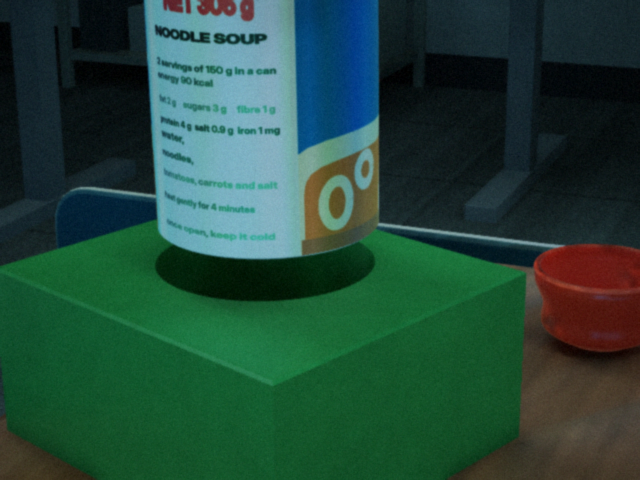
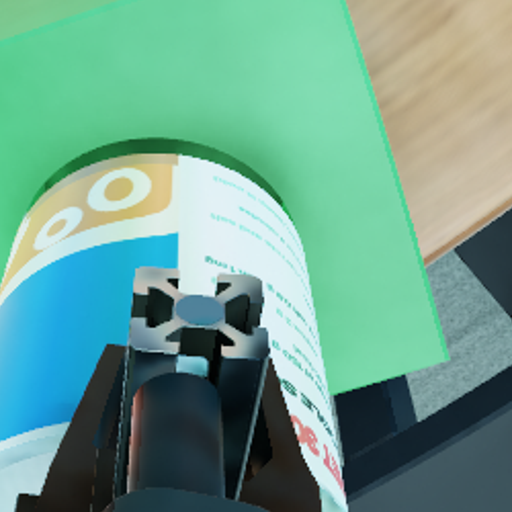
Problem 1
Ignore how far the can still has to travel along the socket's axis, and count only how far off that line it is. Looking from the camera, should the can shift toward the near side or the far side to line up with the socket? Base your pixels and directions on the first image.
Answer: Far side

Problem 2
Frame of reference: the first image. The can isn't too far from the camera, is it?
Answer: No, it isn't.

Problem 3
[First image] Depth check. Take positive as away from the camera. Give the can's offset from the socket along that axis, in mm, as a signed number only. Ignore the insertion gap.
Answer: -4.0

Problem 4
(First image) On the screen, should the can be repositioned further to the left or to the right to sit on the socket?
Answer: It should be repositioned further to the left.

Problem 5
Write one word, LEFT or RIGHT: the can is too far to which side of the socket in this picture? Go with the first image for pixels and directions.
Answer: RIGHT

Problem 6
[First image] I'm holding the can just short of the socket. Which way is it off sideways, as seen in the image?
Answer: Right.
